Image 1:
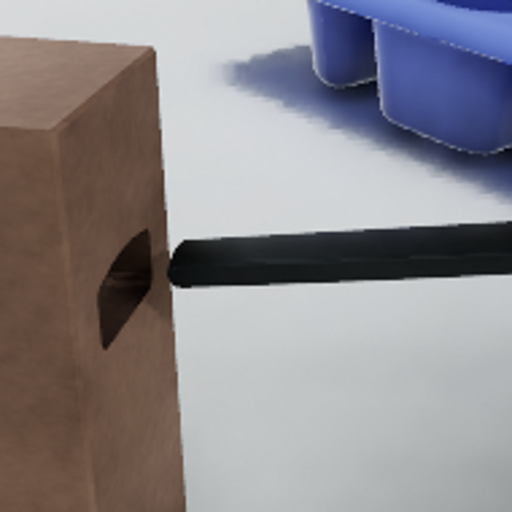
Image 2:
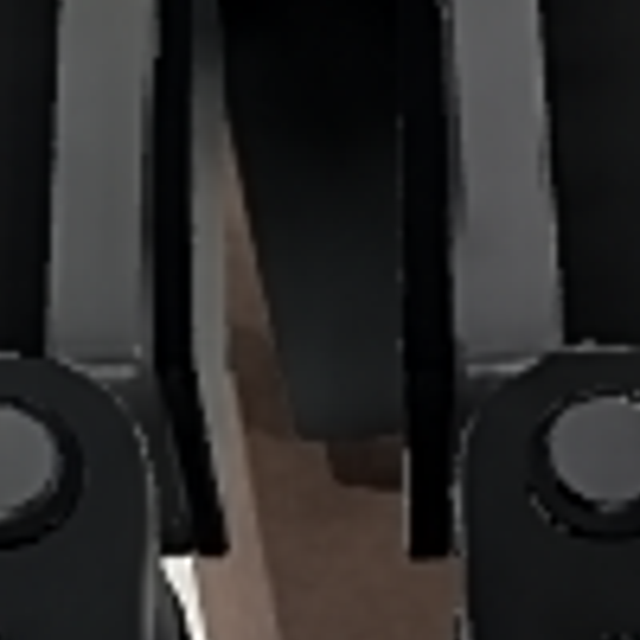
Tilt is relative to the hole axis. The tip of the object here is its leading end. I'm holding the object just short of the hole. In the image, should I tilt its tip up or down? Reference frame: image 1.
Up
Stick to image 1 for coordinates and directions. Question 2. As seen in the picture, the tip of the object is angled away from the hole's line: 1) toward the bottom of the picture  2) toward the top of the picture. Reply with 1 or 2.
1
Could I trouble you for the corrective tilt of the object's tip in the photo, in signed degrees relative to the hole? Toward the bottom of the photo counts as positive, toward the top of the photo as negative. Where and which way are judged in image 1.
-7°
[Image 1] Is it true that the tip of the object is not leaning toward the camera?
No
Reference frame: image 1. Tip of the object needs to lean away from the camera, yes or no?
Yes
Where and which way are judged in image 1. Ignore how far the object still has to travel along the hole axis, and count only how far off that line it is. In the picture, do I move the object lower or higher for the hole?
Move it lower in the picture.
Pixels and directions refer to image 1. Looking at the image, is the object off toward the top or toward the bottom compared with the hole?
It's off toward the top of the image.
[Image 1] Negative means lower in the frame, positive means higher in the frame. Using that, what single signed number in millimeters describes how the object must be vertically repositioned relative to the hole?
-3 mm
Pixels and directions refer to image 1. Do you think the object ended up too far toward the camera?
No
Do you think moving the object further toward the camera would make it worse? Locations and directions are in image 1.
No
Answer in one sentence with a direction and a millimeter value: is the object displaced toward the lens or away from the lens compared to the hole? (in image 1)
It is displaced 6 mm away from the lens.
